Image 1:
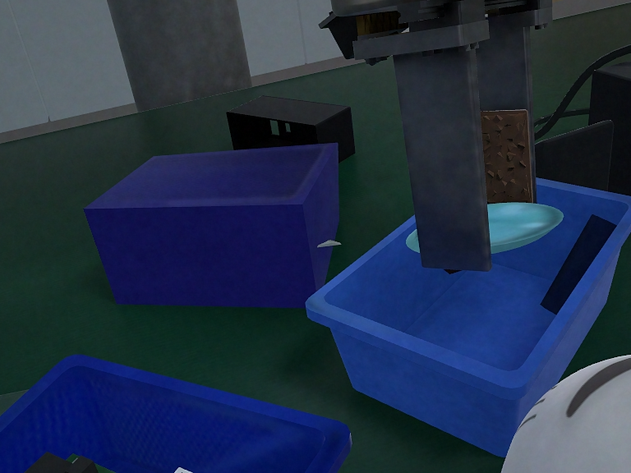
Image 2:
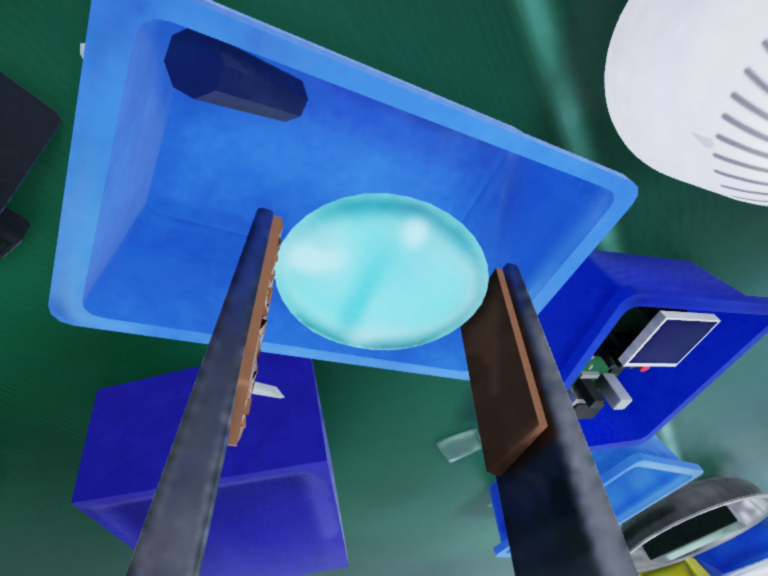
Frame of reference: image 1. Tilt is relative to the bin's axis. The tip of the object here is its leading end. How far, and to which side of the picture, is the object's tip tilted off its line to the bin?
6° to the right

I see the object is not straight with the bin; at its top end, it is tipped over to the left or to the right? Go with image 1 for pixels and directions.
It is tipped to the left.

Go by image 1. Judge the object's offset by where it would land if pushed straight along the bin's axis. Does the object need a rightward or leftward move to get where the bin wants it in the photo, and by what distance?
Rightward, 5 mm

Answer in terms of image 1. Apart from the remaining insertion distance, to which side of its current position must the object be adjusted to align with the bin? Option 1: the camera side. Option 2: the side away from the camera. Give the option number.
2

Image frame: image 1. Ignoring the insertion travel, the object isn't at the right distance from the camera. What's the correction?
Move it farther from the camera.

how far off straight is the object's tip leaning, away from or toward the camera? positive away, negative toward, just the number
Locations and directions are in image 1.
-11°

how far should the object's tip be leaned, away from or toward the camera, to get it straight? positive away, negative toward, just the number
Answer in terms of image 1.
+11°

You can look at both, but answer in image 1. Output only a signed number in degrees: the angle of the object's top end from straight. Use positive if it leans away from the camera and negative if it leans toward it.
11
